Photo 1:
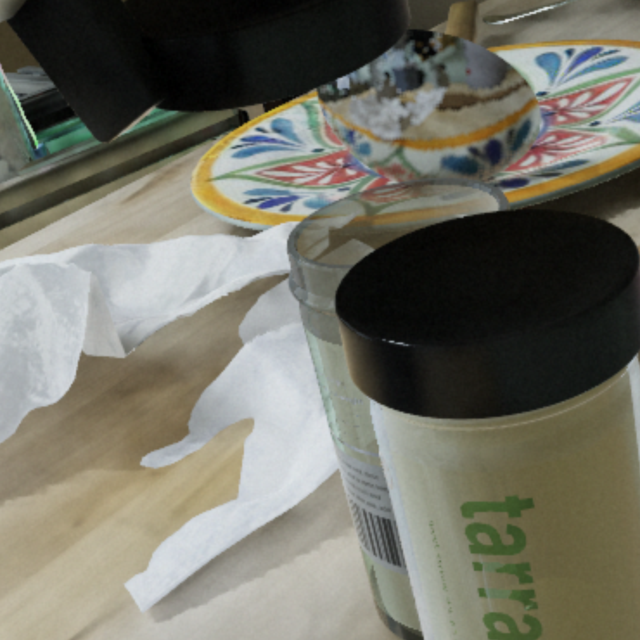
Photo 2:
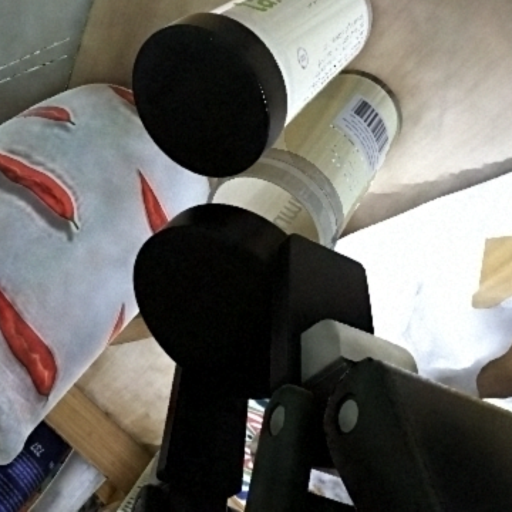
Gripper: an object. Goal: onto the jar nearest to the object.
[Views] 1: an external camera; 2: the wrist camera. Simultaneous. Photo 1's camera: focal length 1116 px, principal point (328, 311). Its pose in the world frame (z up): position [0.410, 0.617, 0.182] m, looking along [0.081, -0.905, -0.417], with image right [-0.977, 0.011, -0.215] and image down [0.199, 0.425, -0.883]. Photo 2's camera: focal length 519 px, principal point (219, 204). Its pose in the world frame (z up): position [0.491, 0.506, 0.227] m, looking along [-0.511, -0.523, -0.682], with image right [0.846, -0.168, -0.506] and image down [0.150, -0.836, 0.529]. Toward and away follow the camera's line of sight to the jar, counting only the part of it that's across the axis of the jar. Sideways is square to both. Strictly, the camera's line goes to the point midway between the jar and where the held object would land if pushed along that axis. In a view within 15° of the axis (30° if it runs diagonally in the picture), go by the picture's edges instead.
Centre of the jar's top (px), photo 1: (395, 219)
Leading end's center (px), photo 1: (270, 48)
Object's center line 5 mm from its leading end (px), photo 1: (262, 22)
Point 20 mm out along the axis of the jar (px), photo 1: (376, 127)
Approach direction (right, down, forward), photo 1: [0.22, 0.88, 0.42]
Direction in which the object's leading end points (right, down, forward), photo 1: [0.23, 0.82, 0.53]
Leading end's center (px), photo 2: (237, 290)
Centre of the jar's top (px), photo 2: (261, 230)
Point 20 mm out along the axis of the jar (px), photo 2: (234, 264)
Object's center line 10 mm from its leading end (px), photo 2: (218, 311)
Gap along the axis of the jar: 42 mm
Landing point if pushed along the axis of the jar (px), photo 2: (300, 207)
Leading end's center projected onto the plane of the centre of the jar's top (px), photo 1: (320, 258)
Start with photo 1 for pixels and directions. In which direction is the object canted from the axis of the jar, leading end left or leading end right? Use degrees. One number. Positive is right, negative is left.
+1
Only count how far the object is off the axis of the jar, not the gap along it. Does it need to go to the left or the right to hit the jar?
right
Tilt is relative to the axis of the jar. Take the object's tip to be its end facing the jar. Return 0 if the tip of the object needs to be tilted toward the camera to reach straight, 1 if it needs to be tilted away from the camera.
0
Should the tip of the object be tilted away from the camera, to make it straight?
No
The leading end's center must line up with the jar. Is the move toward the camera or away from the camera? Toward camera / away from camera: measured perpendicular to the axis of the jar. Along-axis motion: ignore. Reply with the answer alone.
Away
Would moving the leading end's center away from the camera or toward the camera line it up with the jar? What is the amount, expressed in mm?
Away, 12 mm
